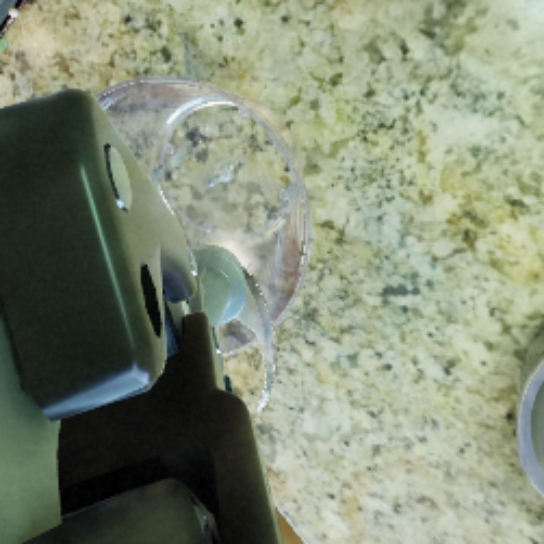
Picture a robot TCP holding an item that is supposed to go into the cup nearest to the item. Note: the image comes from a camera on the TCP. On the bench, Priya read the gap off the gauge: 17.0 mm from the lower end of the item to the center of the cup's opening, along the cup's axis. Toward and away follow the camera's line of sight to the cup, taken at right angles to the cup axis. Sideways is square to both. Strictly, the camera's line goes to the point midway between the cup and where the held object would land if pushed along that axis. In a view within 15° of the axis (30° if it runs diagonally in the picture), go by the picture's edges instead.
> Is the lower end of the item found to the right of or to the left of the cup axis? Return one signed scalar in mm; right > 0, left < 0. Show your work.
Leading end at (214,276), cup at (162,220)
Gap along the axis ≈ 17.0 mm
Pushed straight in, it lands at (226,258)
Its miss has a component of 73.1 px right
Scale that way ≈ 2.23 px/mm
Offset = 73.1 / 2.23 = 32.8 mm
Answer: +32.8
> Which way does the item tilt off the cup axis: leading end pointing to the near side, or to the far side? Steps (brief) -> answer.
Leading end at (214,276)
10 mm back along its center line: (209,287)
If it were straight, that would be at (206,288)
The difference has a component of 2.6 px to the near side
At about 2.27 px/mm, that's 2.6 / 2.27 = 1.1 mm
Its tail end leans asin(1.1 / 10) = 6° that way, so its leading end points to the far side
Answer: Far side
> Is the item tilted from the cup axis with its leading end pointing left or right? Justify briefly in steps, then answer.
Leading end at (214,276)
10 mm back along its center line: (209,287)
If it were straight, that would be at (206,288)
The difference has a component of 1.7 px right
At about 2.71 px/mm, that's 1.7 / 2.71 = 0.6 mm
Its tail end leans asin(0.6 / 10) = 3° that way, so its leading end points left
Answer: Left
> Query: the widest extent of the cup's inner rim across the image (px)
285 px
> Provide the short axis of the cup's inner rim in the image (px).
245 px
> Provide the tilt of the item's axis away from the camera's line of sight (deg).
27°
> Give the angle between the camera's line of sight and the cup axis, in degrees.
32°
